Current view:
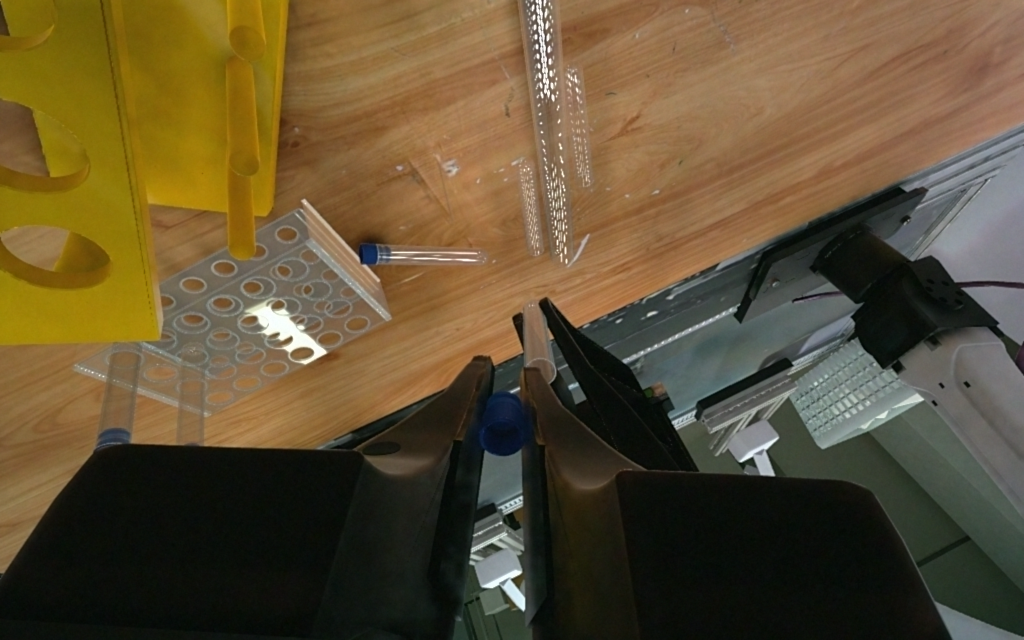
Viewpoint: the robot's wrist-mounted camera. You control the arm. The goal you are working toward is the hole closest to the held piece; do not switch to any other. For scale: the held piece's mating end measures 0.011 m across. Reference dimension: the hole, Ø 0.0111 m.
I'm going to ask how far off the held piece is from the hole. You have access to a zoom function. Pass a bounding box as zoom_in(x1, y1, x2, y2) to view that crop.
zoom_in(420, 280, 600, 460)
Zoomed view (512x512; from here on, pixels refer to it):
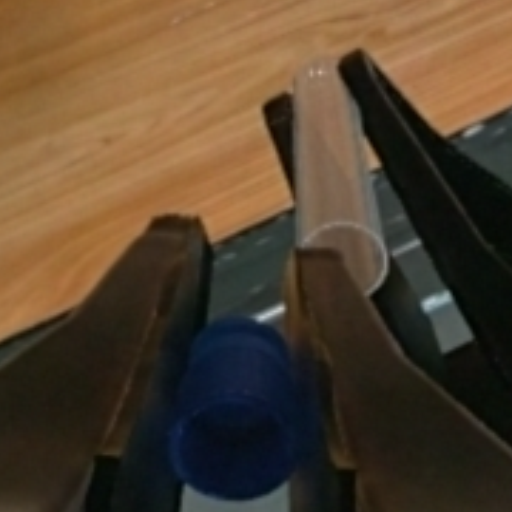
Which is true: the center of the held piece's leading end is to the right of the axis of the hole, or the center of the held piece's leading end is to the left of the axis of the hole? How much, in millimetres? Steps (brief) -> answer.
Leading end at x=240, y=351, hole at x=341, y=262
Gap along the axis ≈ 30.3 mm
Pushed straight in, it lands at x=246, y=229
Its miss has a component of 94.0 px left
Scale that way ≈ 7.5 px/mm
Offset = 94.0 / 7.5 = 12.5 mm
Answer: 12.5 mm left
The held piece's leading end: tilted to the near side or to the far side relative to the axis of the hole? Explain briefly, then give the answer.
Leading end at x=240, y=351
10 mm back along its center line: x=236, y=407
If it were straight, that would be at x=237, y=404
The difference has a component of 3.3 px to the far side
At about 8.35 px/mm, that's 3.3 / 8.35 = 0.4 mm
Its tail end leans asin(0.4 / 10) = 2° that way, so its leading end points to the near side
Answer: Near side
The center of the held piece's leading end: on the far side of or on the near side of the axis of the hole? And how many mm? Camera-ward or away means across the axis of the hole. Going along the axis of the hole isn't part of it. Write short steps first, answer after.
Leading end at x=240, y=351, hole at x=341, y=262
Gap along the axis ≈ 30.3 mm
Pushed straight in, it lands at x=246, y=229
Its miss has a component of 35.6 px to the near side
Scale that way ≈ 6.72 px/mm
Offset = 35.6 / 6.72 = 5.3 mm
Answer: 5.3 mm to the near side
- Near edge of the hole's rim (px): x=341, y=224
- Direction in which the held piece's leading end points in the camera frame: [0.02, -0.39, 0.92]
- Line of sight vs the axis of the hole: 28°
